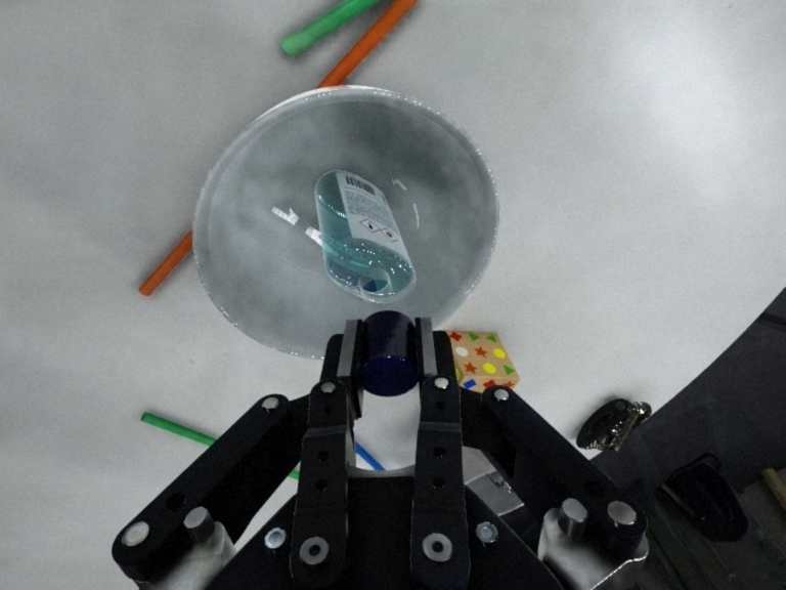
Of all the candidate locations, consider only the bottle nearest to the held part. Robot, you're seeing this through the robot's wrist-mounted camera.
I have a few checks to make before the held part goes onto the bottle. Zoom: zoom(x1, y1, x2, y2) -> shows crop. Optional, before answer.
zoom(320, 250, 500, 430)
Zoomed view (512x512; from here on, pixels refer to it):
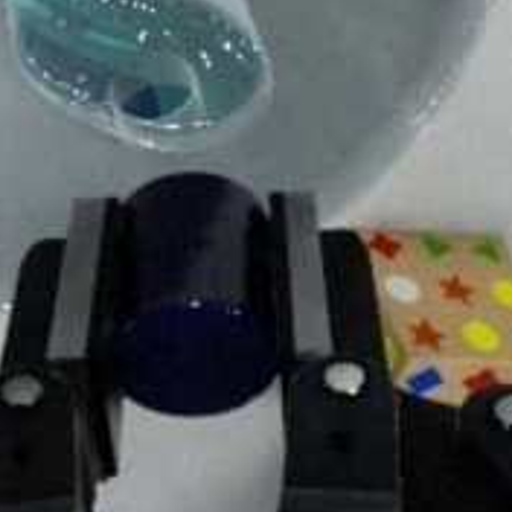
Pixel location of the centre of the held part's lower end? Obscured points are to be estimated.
(192, 229)
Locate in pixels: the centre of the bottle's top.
(153, 85)
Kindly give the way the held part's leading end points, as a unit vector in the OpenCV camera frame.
[-0.01, -0.64, 0.77]
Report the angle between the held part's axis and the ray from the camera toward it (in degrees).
44°
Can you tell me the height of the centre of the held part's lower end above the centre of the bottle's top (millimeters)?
35.8 mm
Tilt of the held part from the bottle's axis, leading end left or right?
right
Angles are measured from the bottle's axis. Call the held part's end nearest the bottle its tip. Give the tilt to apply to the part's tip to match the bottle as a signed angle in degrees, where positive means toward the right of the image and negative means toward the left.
-11°
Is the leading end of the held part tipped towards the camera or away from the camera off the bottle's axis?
away
